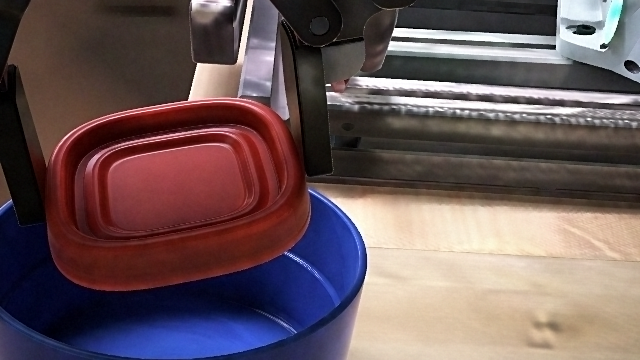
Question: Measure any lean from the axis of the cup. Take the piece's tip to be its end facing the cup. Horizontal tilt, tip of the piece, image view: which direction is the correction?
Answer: Left

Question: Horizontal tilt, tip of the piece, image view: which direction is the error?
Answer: Right

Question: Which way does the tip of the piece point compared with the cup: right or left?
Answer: Right

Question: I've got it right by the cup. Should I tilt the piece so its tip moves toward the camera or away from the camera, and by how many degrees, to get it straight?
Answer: Tip toward the camera, 7°

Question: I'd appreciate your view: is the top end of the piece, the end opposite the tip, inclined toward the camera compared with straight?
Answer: Yes

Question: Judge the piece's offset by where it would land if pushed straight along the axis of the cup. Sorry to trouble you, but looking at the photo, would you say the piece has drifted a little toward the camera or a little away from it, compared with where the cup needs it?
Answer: toward
